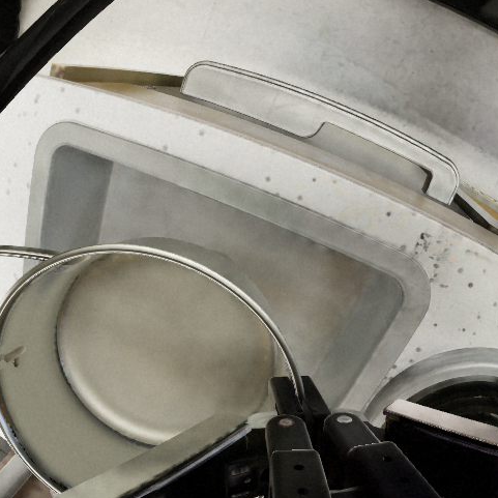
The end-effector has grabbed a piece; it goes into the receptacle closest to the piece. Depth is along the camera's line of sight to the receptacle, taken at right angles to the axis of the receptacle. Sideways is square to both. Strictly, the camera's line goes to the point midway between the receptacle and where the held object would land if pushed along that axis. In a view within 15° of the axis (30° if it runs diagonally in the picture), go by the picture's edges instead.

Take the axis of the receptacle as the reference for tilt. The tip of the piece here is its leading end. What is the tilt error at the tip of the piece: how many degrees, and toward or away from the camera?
15.5° away from the camera
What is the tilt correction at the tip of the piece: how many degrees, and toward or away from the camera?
15.5° toward the camera
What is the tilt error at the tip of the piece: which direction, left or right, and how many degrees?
Left, 4.7°
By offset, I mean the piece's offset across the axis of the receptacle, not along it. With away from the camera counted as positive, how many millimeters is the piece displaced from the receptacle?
-14.0 mm
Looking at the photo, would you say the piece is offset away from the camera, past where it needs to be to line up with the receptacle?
No
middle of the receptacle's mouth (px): (180, 317)
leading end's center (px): (163, 350)
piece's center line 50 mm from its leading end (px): (137, 400)
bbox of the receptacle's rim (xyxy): [33, 139, 412, 465]
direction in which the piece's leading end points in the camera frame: [0.10, -0.24, 0.96]
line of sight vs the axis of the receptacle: 37.3 degrees
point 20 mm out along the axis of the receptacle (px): (167, 333)
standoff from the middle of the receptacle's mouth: 48.5 mm
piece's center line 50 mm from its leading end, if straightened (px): (114, 412)
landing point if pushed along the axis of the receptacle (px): (197, 307)
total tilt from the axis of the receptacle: 16.2 degrees
